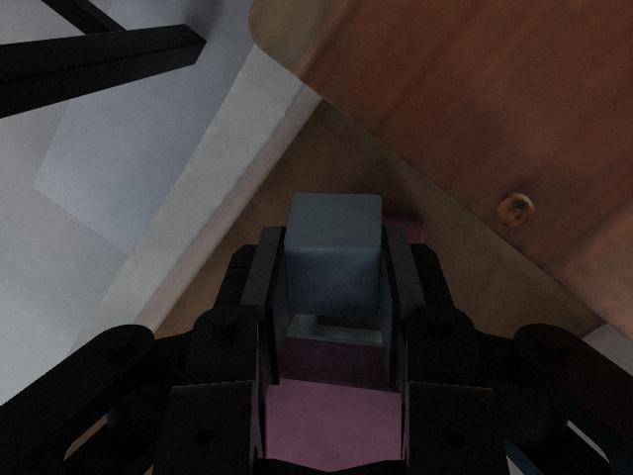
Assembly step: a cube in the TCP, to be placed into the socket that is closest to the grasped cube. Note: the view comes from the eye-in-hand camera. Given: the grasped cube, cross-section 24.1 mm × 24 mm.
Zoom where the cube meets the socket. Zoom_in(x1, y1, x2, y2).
zoom_in(200, 170, 400, 370)
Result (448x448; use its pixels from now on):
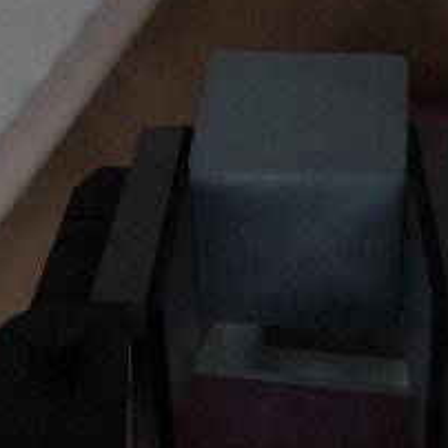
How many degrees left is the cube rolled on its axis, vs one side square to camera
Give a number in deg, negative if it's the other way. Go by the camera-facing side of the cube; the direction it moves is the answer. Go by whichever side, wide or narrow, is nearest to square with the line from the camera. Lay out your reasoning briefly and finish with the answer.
Across its leading end, its midline runs from (211, 255) to (399, 263)
Square to the camera, that would run from (210, 261) to (399, 258)
So it's rolled about 5° left
Answer: 5
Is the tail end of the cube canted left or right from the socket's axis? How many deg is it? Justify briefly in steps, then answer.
Leading end at (304, 259)
20 mm back along its center line: (302, 135)
If it were straight, that would be at (301, 115)
The difference has a component of 1.7 px right
At about 8.47 px/mm, that's 1.7 / 8.47 = 0.2 mm
Its tail end leans asin(0.2 / 20) = 1° that way, so its leading end points left
Answer: 1° right
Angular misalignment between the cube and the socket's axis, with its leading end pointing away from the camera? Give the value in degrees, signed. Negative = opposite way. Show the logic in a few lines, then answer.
If it were straight, the cube would be seen about 60° from end-on
It's seen about 46° from end-on
Its tail end leans 60 - 46 = 14° toward the camera, so its leading end points away from the camera
Answer: 14
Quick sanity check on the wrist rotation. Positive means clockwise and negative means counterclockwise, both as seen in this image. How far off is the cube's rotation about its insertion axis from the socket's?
-7°
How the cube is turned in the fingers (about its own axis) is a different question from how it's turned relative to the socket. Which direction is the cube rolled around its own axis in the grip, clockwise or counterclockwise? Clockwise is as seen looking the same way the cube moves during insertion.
Clockwise
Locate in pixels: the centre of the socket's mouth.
(329, 318)
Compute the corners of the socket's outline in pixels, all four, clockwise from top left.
(256, 260), (436, 275), (416, 387), (208, 365)
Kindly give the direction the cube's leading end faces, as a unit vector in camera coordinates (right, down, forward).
[0.04, 0.78, 0.62]
